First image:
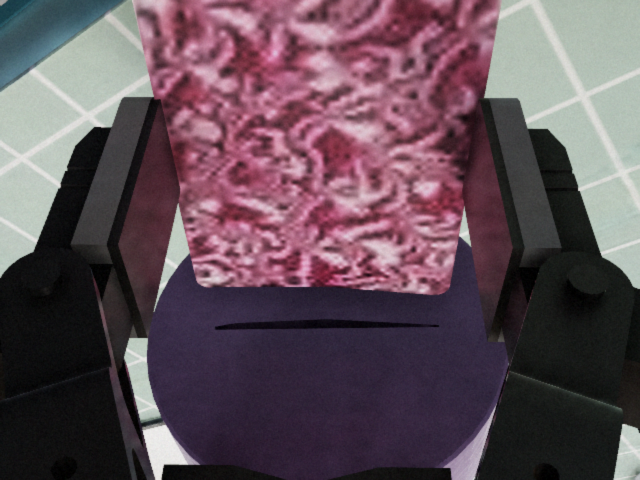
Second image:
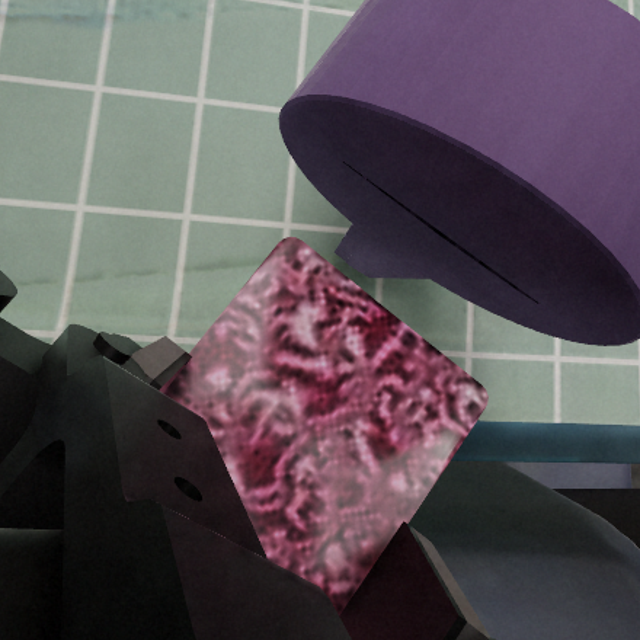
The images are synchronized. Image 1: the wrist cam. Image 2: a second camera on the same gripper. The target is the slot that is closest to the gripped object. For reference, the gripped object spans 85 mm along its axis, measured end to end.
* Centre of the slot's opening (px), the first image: [325, 323]
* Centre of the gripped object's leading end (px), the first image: [322, 289]
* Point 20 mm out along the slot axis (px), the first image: [319, 277]
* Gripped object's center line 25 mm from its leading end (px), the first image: [321, 209]
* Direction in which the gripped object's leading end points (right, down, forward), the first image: [0.01, 0.68, 0.73]
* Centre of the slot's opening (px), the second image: [441, 234]
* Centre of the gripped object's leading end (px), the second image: [392, 312]
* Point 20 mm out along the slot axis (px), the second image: [394, 308]
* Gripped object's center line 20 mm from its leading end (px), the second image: [334, 391]
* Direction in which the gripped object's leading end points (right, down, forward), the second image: [0.61, -0.77, 0.17]
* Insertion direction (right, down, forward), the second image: [0.55, -0.80, 0.24]
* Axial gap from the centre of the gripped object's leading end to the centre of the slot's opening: 21.8 mm
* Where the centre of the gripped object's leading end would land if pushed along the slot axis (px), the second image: [445, 229]
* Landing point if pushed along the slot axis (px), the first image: [328, 339]
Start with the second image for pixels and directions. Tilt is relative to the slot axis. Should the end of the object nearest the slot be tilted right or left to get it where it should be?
left
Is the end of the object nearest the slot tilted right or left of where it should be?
right
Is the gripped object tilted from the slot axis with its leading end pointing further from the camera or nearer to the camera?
Nearer
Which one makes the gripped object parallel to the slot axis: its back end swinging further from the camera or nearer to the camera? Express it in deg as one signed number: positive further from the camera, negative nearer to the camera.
-3
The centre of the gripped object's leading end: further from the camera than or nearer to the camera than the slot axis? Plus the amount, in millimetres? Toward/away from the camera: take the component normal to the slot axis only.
Nearer, 4.7 mm
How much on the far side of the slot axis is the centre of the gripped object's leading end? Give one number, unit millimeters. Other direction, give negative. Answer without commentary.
-4.7
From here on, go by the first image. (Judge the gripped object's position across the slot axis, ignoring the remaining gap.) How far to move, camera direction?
4.7 mm away from the camera.
